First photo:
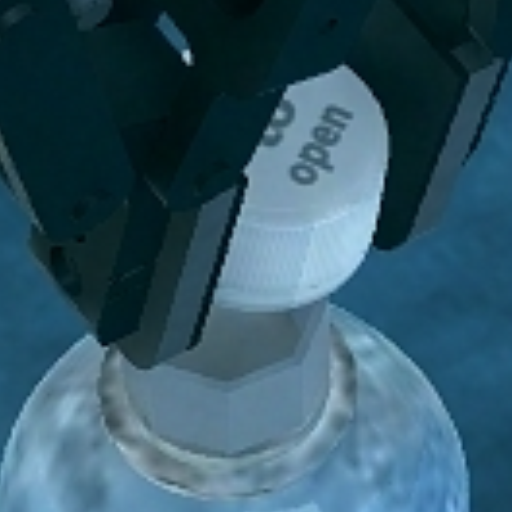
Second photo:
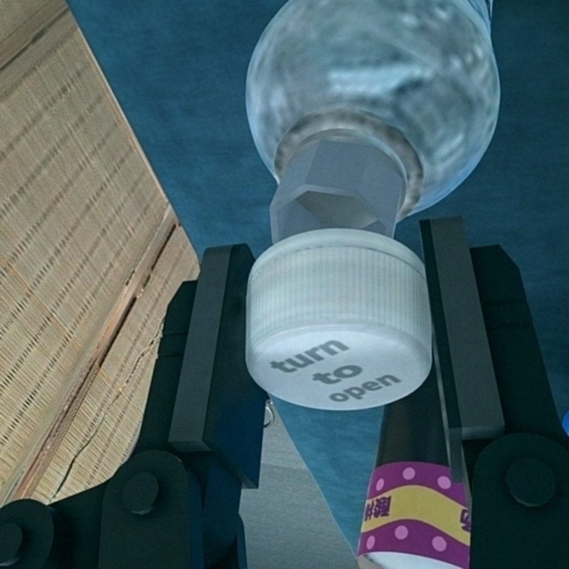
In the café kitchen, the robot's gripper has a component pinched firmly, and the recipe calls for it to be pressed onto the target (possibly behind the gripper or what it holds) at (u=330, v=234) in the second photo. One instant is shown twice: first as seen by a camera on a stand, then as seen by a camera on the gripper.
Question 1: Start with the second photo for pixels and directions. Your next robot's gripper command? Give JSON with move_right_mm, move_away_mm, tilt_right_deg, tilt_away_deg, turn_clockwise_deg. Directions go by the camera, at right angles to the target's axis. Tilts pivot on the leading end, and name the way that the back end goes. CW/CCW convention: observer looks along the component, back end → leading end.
{"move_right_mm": -3.9, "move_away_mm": 2.8, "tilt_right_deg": -12, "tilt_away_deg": -1, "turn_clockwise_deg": 0}
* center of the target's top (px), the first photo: [223, 303]
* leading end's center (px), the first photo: [244, 208]
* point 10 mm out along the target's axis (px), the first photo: [221, 256]
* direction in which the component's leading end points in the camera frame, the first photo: [-0.23, 0.60, 0.77]
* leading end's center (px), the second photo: [337, 287]
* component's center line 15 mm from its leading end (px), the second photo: [337, 363]
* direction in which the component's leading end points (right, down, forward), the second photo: [0.06, -0.80, 0.60]
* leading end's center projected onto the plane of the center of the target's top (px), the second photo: [352, 229]
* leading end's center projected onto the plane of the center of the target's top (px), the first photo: [247, 278]
